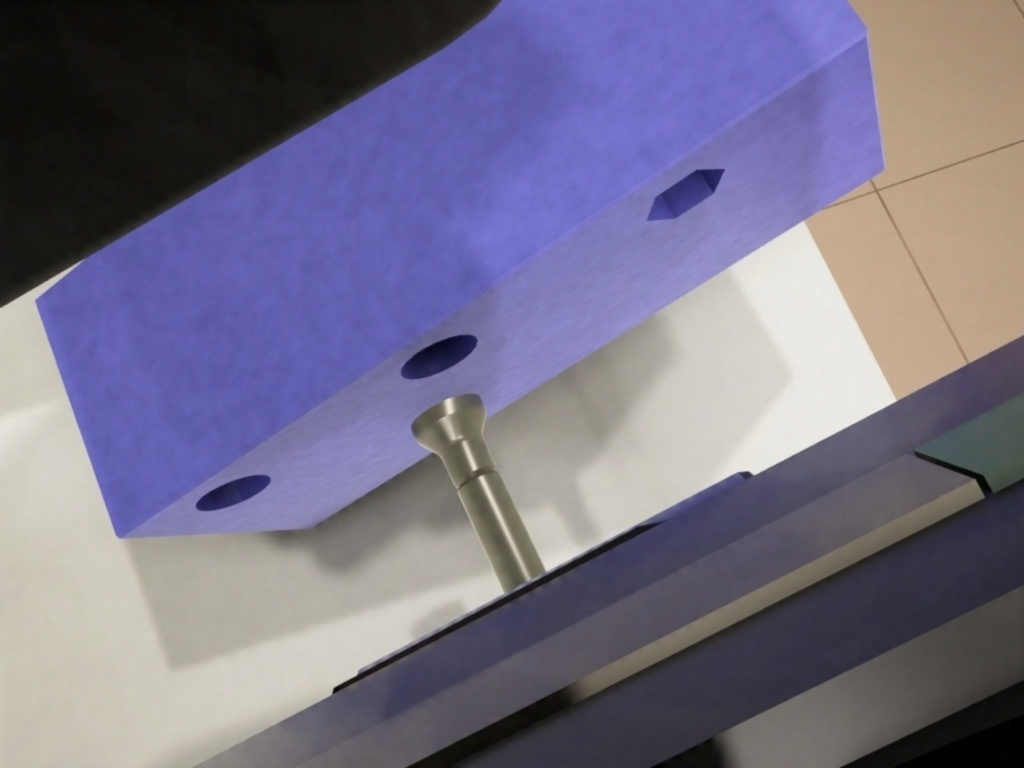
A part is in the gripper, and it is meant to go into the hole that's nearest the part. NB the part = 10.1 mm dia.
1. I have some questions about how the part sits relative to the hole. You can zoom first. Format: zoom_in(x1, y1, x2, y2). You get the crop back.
zoom_in(220, 240, 590, 610)
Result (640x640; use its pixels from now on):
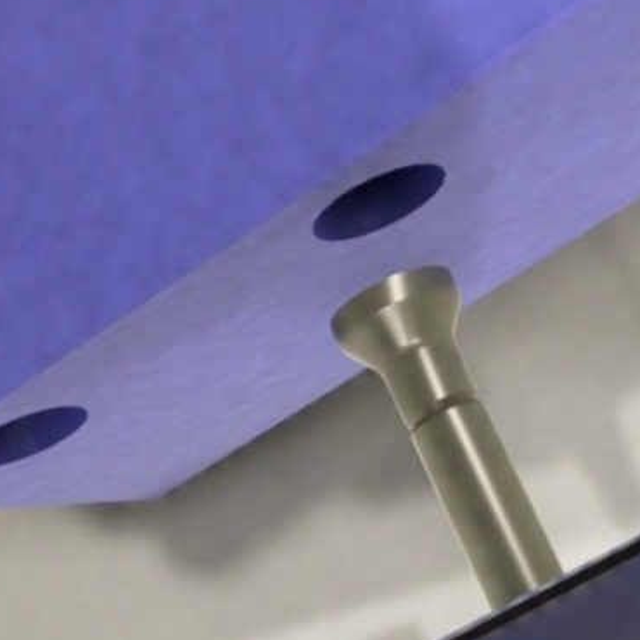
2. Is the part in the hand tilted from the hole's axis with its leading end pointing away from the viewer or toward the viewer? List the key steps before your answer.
Leading end at (388, 294)
20 mm back along its center line: (498, 529)
If it were straight, that would be at (500, 529)
The difference has a component of 1.1 px toward the viewer
At about 1.99 px/mm, that's 1.1 / 1.99 = 0.6 mm
Its back end leans asin(0.6 / 20) = 2° that way, so its leading end points away from the viewer
=> away
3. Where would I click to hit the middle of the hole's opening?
(379, 203)
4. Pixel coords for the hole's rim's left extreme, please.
(313, 235)
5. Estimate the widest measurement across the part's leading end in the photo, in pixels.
132 px
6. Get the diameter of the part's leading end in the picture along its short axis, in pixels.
42 px
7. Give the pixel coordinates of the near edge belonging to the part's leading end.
(378, 274)
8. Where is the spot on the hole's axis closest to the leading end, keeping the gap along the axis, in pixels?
(417, 281)
